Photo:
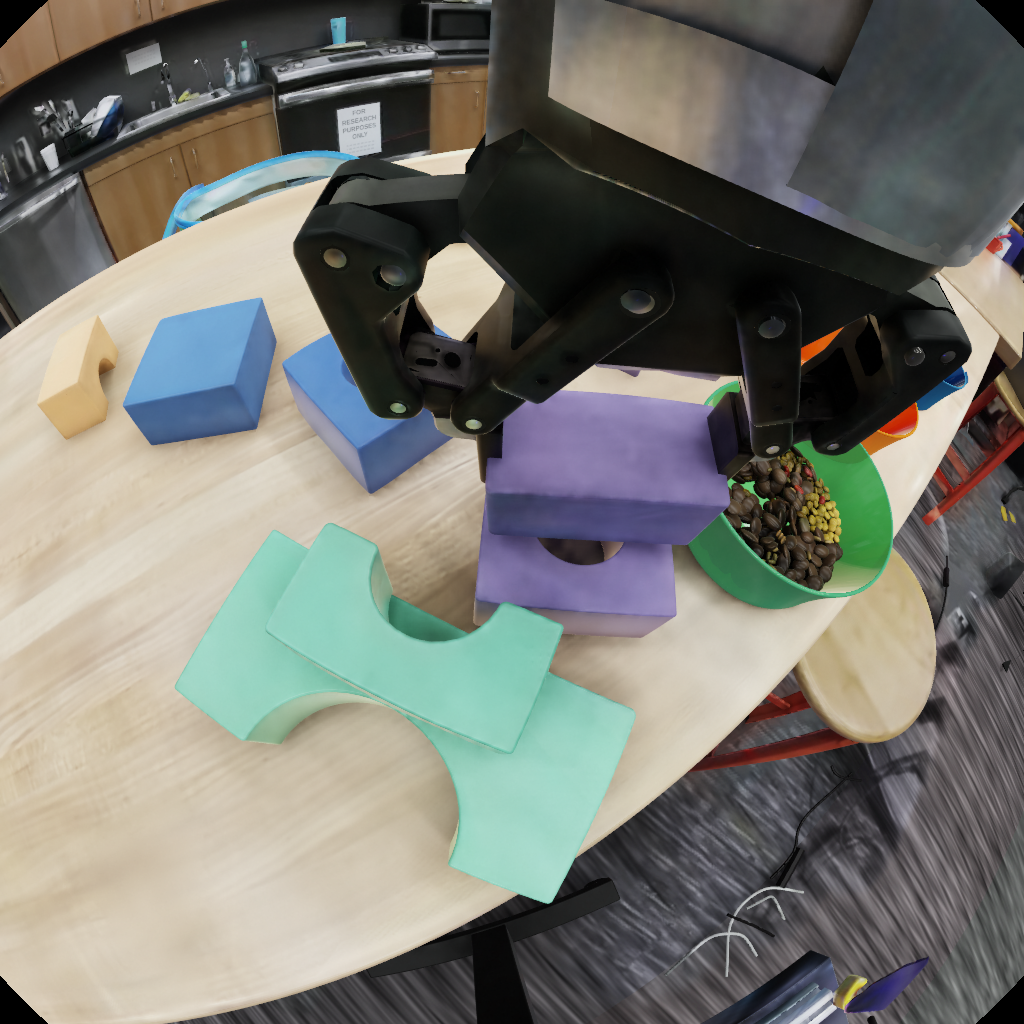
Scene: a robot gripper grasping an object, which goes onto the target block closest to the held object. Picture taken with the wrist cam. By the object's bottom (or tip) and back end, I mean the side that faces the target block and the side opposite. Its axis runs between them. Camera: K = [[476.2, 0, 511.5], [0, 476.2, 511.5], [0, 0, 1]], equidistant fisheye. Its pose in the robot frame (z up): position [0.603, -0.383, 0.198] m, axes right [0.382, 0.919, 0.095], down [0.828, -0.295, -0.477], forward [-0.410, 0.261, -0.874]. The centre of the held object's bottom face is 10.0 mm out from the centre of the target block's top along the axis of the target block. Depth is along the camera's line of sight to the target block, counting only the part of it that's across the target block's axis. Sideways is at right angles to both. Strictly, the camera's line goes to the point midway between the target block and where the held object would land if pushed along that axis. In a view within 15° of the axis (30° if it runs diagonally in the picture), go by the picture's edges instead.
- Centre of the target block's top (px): [581, 518]
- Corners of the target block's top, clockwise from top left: [492, 429], [662, 451], [678, 618], [473, 602]
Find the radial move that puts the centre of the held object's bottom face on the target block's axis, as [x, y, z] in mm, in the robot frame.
[4.1, -4.4, 0.0]
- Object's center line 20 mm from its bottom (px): [603, 468]
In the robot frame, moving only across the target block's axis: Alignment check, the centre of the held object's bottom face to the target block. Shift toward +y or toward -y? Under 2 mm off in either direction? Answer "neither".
-y
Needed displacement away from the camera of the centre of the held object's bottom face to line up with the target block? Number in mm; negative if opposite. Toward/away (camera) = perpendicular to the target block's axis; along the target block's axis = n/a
-6
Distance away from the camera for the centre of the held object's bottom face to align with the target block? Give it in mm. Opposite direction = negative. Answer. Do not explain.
-6
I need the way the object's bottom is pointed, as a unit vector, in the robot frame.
[-0.07, 0.09, -0.99]
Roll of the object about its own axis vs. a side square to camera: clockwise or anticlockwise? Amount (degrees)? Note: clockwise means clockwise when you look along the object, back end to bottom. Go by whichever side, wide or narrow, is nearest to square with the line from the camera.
Anticlockwise, 22.9 deg
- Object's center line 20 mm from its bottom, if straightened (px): [605, 463]
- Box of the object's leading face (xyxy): [487, 443, 690, 546]
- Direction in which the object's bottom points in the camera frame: [-0.04, 0.39, 0.92]
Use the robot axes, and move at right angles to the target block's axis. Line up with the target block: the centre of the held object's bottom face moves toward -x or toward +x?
+x
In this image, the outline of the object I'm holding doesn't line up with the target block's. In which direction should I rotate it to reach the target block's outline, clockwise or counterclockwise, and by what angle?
Clockwise, 1.5°.
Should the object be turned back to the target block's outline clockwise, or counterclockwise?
clockwise
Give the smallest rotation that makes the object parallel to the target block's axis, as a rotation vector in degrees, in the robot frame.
[-5, -4, 0]
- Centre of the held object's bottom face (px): [592, 493]
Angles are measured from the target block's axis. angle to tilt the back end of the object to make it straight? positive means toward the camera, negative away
-6.5°
